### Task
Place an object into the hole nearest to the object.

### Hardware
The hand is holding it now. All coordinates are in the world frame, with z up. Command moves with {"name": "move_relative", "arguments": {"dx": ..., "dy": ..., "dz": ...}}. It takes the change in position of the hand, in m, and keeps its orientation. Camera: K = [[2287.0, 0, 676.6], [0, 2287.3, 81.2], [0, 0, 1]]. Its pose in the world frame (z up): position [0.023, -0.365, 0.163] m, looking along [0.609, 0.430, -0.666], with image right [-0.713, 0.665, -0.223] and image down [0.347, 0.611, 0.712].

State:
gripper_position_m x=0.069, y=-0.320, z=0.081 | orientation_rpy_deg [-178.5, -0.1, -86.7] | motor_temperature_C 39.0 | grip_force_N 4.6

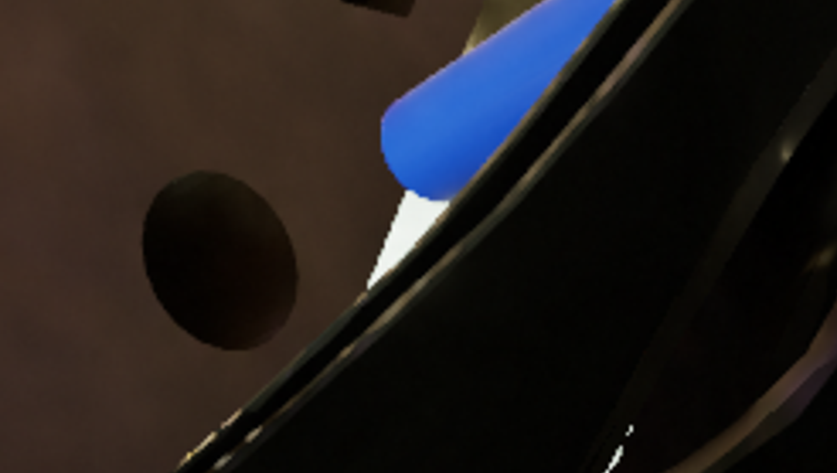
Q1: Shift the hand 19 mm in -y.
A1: {"name": "move_relative", "arguments": {"dx": 0.000, "dy": -0.019, "dz": 0.000}}
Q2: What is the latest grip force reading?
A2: 4.6 N
